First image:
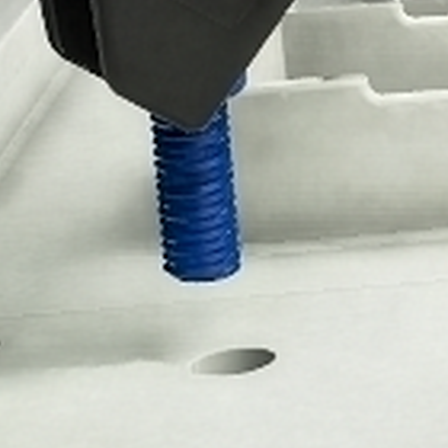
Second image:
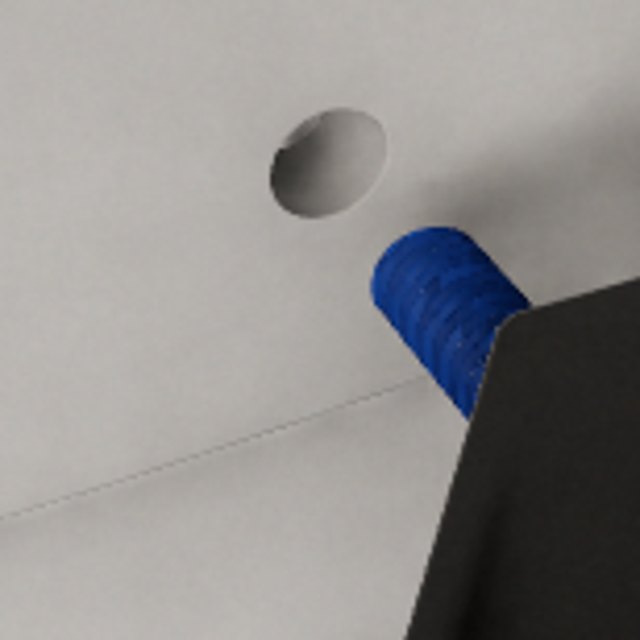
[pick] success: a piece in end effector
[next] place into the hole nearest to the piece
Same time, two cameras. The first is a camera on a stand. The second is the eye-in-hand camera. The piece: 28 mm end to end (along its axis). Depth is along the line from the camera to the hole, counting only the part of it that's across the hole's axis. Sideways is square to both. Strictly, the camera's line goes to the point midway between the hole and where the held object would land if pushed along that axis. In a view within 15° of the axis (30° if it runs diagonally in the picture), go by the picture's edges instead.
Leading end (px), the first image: [202, 268]
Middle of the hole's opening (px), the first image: [231, 360]
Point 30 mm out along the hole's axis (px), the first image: [194, 82]
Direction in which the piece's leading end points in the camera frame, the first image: [0.05, 0.94, 0.34]
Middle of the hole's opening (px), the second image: [330, 165]
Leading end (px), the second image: [425, 273]
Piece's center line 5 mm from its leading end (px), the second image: [455, 308]
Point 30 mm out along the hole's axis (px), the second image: [548, 417]
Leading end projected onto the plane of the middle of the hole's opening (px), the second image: [368, 206]
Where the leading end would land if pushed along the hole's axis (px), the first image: [213, 348]

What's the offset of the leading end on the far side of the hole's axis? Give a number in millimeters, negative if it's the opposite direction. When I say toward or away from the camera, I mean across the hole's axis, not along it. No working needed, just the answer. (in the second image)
+5.3

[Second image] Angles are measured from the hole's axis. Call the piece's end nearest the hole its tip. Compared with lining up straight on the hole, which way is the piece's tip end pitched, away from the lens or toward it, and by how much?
Away from the lens, 7°

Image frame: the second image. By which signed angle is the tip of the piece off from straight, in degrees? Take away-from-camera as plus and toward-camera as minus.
+7°

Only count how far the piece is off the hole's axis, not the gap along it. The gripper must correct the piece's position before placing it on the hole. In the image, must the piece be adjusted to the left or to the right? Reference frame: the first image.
To the right

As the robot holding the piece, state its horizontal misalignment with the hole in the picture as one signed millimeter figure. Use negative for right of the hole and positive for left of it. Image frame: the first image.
+1.7 mm
